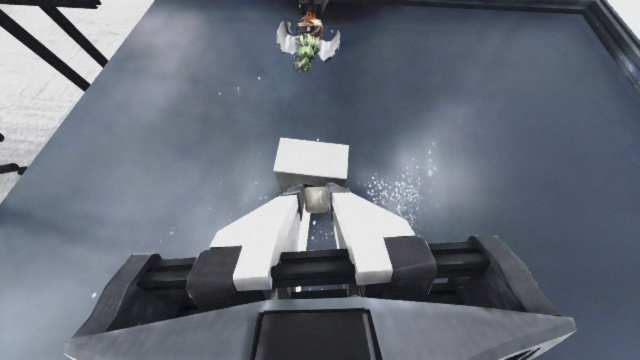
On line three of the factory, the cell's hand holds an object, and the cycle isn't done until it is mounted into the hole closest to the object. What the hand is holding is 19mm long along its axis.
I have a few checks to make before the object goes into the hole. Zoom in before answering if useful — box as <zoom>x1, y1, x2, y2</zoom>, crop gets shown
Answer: <zoom>260, 140, 360, 240</zoom>
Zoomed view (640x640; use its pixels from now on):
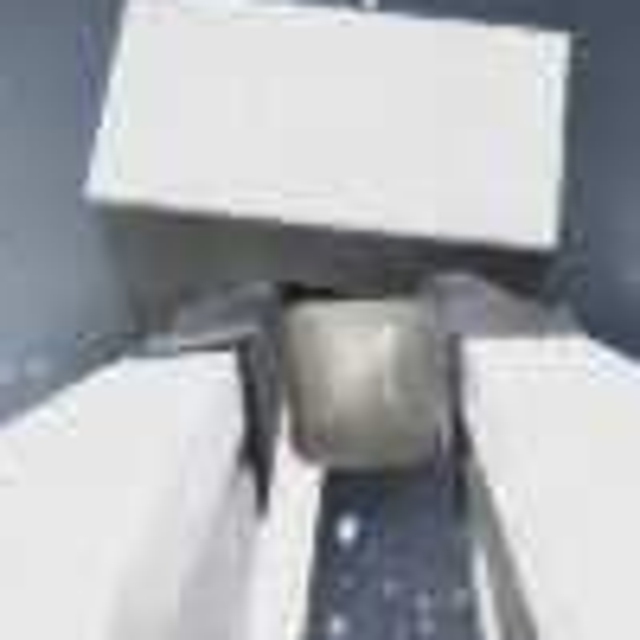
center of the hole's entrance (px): (293, 302)
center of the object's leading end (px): (356, 306)
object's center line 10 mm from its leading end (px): (359, 385)
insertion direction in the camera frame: [0.10, -0.90, 0.41]
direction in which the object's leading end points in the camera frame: [-0.05, -0.91, 0.40]
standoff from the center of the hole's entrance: 4 mm
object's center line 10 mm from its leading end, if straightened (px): (346, 384)
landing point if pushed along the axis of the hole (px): (359, 277)

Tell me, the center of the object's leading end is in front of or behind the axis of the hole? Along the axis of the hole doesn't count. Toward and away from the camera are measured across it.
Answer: in front

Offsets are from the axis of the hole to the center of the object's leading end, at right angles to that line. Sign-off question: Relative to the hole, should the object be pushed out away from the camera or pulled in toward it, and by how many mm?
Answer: Out away from the camera, 11 mm

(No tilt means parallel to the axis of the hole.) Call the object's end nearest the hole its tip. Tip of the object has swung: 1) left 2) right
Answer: 1
